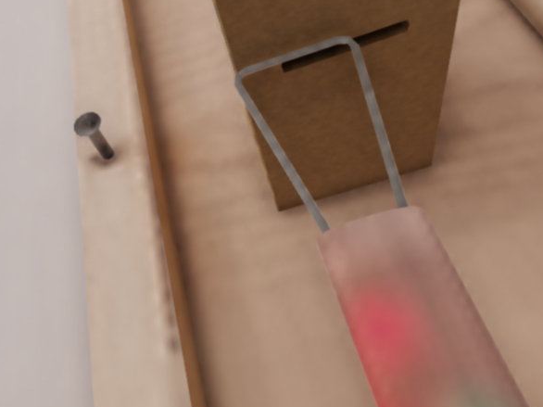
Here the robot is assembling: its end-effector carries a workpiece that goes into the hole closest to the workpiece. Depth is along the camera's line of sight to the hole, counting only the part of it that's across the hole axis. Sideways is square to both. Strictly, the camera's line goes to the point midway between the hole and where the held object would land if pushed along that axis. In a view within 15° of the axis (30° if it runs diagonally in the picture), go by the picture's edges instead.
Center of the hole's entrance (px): (344, 47)
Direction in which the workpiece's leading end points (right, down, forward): [-0.17, -0.78, 0.60]
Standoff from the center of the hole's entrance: 2 mm
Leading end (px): (289, 53)
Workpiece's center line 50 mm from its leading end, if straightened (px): (418, 338)
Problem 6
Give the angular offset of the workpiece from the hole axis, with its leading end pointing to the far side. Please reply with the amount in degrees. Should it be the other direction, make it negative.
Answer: -1
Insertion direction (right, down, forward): [-0.17, -0.78, 0.61]
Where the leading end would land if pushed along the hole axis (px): (286, 46)
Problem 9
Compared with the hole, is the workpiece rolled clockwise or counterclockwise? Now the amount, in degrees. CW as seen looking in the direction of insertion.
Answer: 0 deg
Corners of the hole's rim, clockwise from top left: (280, 63), (409, 18), (409, 30), (282, 73)
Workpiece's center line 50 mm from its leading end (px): (417, 339)
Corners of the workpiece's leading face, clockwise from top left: (233, 69), (347, 31), (347, 36), (234, 74)
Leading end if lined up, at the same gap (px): (347, 53)
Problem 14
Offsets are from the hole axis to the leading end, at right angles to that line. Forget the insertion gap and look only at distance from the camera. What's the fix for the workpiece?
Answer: Move it away from the camera.
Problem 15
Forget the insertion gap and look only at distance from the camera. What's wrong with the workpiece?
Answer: Too close to the camera.
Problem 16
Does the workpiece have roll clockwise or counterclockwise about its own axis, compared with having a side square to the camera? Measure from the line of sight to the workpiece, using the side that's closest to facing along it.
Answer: Clockwise
